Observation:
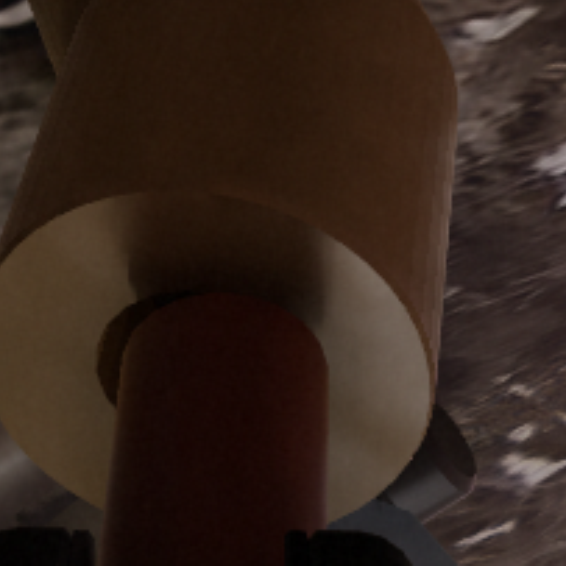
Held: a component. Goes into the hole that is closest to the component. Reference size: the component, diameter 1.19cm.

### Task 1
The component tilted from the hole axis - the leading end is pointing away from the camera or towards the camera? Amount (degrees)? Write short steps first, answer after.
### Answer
If it were straight, the component would be seen about 44° from end-on
It's seen about 44° from end-on
Its back end leans 44 - 44 = 0°
Answer: 0 degrees

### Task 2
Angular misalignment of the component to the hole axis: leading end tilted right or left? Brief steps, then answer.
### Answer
Leading end at (225, 356)
10 mm back along its center line: (217, 488)
If it were straight, that would be at (199, 485)
The difference has a component of 18.1 px right
At about 18.48 px/mm, that's 18.1 / 18.48 = 1.0 mm
Its back end leans asin(1.0 / 10) = 6° that way, so its leading end points left
Answer: left

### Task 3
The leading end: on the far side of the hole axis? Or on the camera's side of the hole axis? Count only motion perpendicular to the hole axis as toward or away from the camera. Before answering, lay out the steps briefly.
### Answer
Leading end at (225, 356), hole at (200, 373)
Gap along the axis ≈ 2.7 mm
Pushed straight in, it lands at (232, 325)
Its miss has a component of 54.5 px towards the camera
Scale that way ≈ 12.52 px/mm
Offset = 54.5 / 12.52 = 4.4 mm
Answer: camera's side

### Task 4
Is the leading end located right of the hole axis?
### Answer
yes
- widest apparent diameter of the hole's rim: 212 px
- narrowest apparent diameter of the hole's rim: 156 px
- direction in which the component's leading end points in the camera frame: [0.05, -0.48, 0.88]
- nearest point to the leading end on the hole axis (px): (193, 405)
